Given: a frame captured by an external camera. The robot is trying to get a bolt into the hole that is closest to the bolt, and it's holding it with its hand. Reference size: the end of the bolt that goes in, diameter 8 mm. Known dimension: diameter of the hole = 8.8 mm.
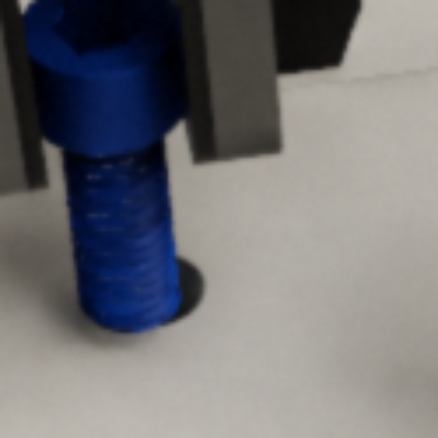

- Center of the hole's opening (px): (148, 288)
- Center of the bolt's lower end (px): (129, 301)
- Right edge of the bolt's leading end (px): (181, 296)
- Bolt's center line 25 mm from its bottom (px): (103, 56)
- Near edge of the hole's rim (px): (152, 326)
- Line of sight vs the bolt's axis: 49 degrees
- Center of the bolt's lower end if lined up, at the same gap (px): (146, 274)
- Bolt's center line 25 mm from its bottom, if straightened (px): (104, 57)
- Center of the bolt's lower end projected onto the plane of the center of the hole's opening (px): (131, 316)
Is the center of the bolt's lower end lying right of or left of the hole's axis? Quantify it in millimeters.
Left, 2 mm
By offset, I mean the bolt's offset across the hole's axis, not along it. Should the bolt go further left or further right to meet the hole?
right
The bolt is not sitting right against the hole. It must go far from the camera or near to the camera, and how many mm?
Far from the camera, by 3 mm.
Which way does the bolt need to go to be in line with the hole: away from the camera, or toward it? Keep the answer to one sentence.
It needs to go away from the camera.
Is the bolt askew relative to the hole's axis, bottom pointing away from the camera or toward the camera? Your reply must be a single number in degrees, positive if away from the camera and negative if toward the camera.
-1
